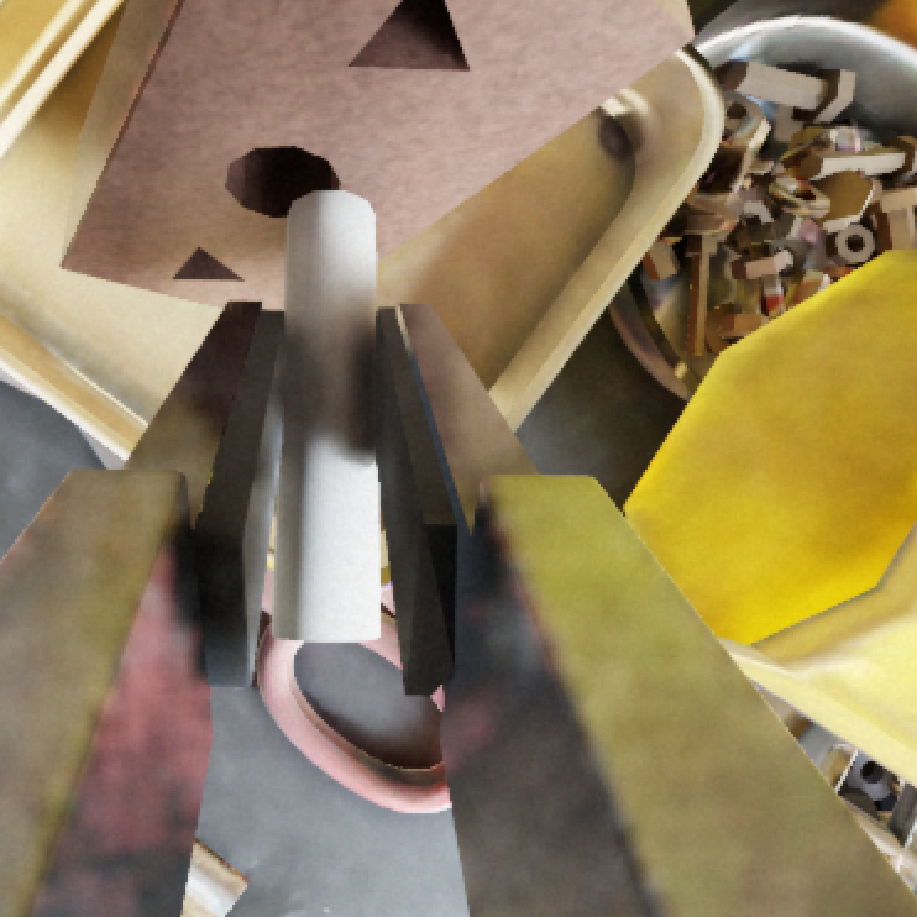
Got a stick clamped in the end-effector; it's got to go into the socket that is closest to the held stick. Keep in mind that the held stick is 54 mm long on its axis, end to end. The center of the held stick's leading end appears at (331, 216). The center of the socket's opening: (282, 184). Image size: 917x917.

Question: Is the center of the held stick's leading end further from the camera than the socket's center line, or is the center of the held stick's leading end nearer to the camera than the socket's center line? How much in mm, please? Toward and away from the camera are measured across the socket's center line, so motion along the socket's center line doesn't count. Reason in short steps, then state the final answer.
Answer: Leading end at (331, 216), socket at (282, 184)
Gap along the axis ≈ 0.7 mm
Pushed straight in, it lands at (330, 211)
Its miss has a component of 26.1 px further from the camera
Scale that way ≈ 4.49 px/mm
Offset = 26.1 / 4.49 = 5.8 mm
So: further, 5.8 mm
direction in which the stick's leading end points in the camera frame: [0.01, -0.96, 0.29]
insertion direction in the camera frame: [-0.01, -0.95, 0.31]
